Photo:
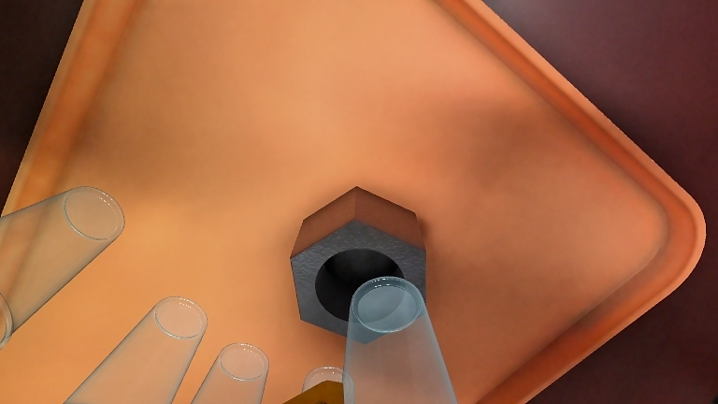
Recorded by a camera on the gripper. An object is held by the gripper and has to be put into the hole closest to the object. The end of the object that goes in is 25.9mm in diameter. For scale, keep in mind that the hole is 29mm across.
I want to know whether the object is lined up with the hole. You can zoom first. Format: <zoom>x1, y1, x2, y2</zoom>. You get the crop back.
<zoom>210, 134, 480, 404</zoom>
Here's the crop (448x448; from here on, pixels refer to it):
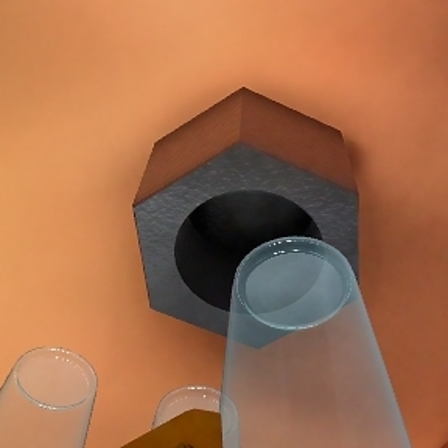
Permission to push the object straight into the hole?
No. Swing the object's tail end 3° nearer to the camera, pivoting on its leading end. Move the object 8.4 mm to the left and 5.5 mm nearer to the camera. Then guide it straight in.
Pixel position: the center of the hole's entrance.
(249, 255)
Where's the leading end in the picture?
(293, 284)
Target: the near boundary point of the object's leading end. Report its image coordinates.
(293, 235)
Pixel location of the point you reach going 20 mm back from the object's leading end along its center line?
(302, 369)
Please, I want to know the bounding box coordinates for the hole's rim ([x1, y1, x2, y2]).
[174, 190, 324, 313]
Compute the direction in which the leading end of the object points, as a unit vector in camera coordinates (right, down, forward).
[-0.01, -0.44, 0.90]
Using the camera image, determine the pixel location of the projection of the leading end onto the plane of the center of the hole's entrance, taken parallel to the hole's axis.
(293, 277)
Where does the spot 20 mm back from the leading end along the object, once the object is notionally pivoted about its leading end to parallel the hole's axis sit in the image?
(299, 364)
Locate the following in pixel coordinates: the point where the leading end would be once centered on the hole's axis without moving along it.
(249, 262)
